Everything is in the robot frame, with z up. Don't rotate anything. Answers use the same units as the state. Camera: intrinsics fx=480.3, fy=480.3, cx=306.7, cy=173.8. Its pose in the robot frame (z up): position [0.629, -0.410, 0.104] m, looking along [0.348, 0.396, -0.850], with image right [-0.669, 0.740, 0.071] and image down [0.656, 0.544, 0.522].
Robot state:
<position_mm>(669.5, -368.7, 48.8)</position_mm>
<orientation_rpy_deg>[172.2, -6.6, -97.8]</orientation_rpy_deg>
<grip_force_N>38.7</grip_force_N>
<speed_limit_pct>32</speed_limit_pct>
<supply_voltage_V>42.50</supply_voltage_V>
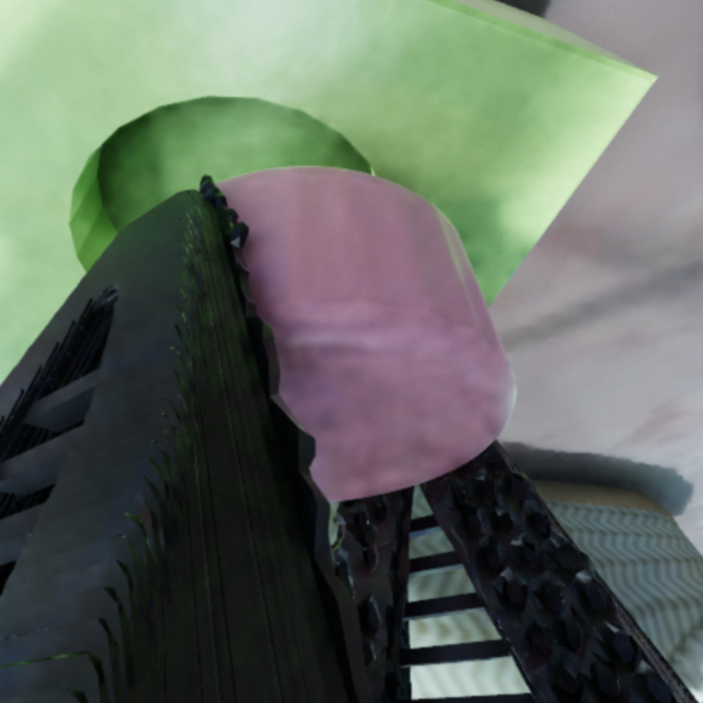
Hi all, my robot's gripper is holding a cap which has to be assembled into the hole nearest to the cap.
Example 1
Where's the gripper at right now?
(669.5, -368.7, 48.8)

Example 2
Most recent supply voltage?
42.50 V

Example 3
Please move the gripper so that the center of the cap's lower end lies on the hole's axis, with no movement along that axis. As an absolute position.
(675.1, -378.7, 48.8)
